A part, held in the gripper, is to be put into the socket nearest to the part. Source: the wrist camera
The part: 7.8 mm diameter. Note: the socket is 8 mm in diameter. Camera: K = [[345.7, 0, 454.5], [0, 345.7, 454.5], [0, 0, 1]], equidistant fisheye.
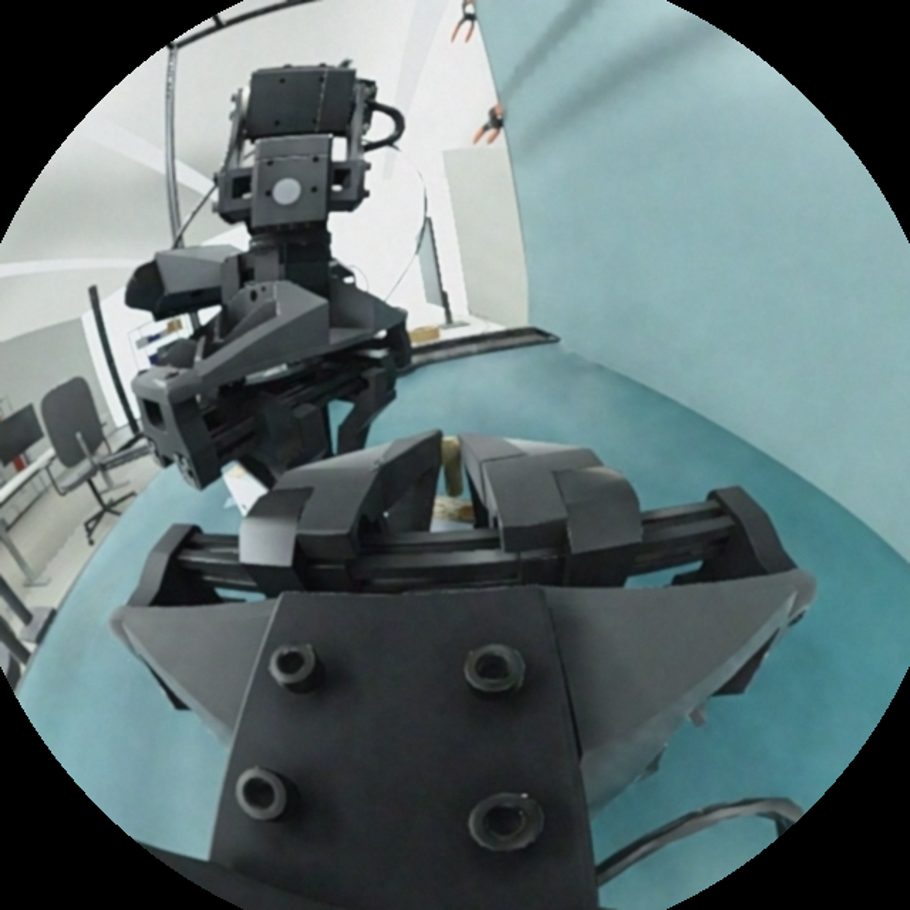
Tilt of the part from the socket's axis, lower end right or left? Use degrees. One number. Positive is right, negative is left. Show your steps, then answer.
Lower end at (455,495)
20 mm back along its center line: (450,449)
If it were straight, that would be at (447,455)
The difference has a component of 4.0 px right
At about 2.48 px/mm, that's 4.0 / 2.48 = 1.6 mm
Its tail end leans asin(1.6 / 20) = 5° that way, so its lower end points left
Final answer: -5

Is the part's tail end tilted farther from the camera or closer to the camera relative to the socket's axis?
farther
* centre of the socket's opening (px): (466,511)
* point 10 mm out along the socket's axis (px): (463,492)
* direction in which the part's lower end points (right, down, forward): [0.09, 0.98, 0.20]
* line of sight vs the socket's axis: 52 degrees
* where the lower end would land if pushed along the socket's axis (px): (457,508)
